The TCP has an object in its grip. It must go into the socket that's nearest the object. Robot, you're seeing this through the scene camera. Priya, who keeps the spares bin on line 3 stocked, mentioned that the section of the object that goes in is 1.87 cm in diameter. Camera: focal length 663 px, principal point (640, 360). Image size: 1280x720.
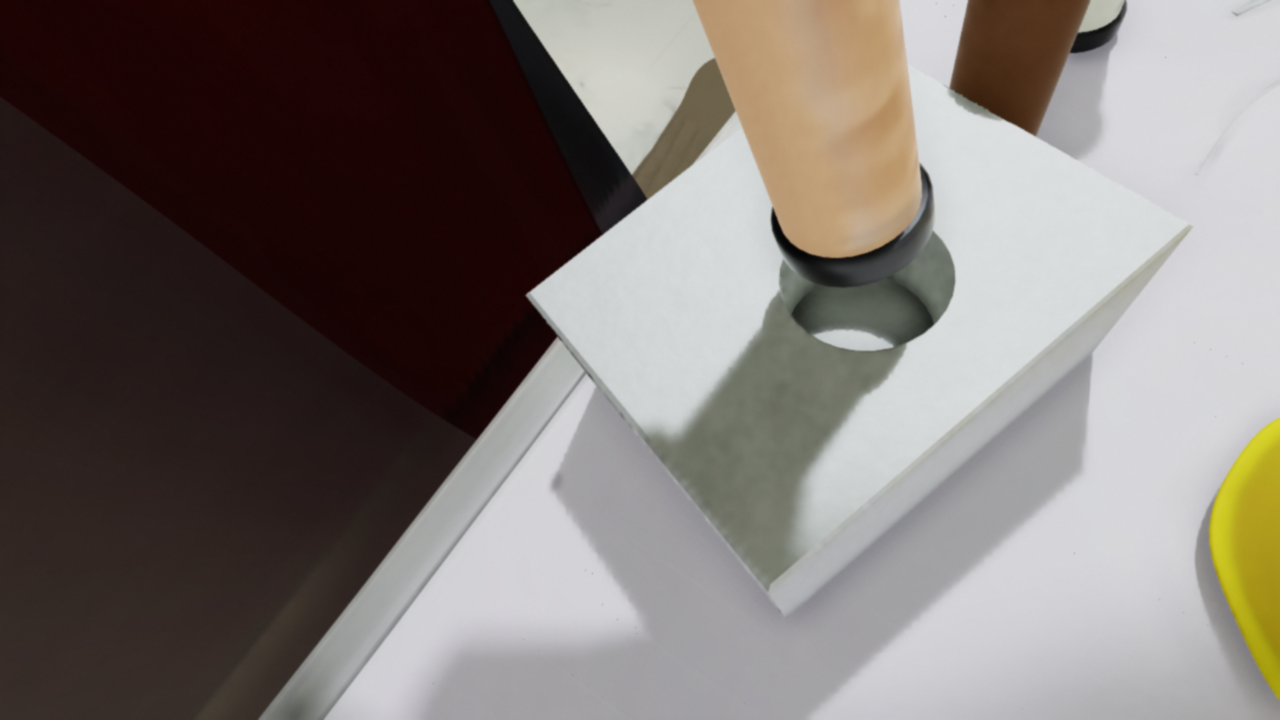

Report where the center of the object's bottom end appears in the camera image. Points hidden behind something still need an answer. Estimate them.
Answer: (853, 226)

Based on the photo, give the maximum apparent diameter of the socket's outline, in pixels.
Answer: 176 px

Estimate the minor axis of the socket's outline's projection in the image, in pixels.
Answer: 143 px

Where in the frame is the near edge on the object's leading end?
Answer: (848, 290)

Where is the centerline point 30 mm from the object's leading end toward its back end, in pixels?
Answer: (807, 14)

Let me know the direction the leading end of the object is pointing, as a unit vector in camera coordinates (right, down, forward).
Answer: [0.39, 0.46, 0.80]

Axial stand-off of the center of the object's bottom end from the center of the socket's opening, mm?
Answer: 11 mm

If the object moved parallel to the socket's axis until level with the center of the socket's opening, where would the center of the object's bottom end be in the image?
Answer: (850, 276)

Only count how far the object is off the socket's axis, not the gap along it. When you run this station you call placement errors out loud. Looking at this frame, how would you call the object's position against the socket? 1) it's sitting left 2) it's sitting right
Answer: 1

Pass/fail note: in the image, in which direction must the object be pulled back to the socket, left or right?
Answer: Right

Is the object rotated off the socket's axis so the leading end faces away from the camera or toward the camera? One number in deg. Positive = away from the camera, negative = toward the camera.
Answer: -2

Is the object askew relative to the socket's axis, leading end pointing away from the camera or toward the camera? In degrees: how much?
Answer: Toward, 2 degrees

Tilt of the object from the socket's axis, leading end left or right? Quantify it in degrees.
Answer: Right, 9 degrees

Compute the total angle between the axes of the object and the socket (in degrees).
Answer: 10 degrees
